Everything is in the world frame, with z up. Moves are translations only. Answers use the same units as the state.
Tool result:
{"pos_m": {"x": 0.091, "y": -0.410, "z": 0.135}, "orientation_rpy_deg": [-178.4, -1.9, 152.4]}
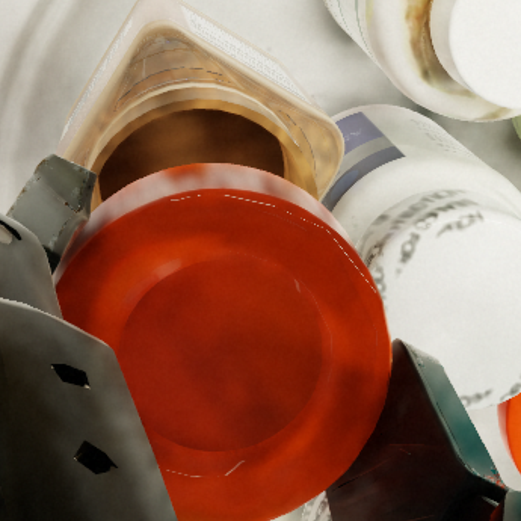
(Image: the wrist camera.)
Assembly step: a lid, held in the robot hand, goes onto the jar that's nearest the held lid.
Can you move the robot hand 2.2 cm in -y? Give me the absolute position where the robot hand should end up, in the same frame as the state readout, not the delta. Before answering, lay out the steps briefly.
Now at {"x": 0.091, "y": -0.410, "z": 0.135}
Move by {"x": 0.000, "y": -0.022, "z": 0.000}
x: 0.091 + 0.000 = 0.091
y: -0.410 - 0.022 = -0.432
z: 0.135 + 0.000 = 0.135
Final answer: {"x": 0.091, "y": -0.432, "z": 0.135}
